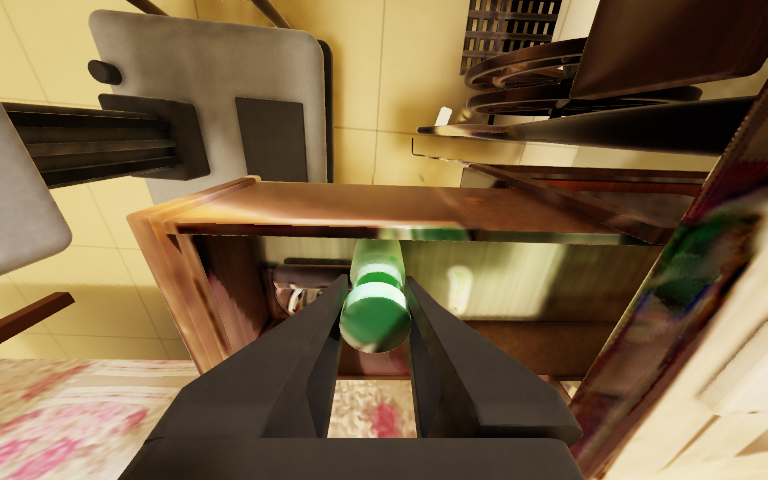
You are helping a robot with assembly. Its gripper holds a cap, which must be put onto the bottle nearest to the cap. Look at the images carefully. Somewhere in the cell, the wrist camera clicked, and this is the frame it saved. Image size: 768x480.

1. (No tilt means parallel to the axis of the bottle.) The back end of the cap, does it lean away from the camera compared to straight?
No

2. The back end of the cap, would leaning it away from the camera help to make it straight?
Yes

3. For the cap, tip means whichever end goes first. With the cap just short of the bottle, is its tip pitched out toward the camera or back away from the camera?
Back away from the camera

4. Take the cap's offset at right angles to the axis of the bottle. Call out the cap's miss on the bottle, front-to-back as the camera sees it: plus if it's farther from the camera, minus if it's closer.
+2.0 mm

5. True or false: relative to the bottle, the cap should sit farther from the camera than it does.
False
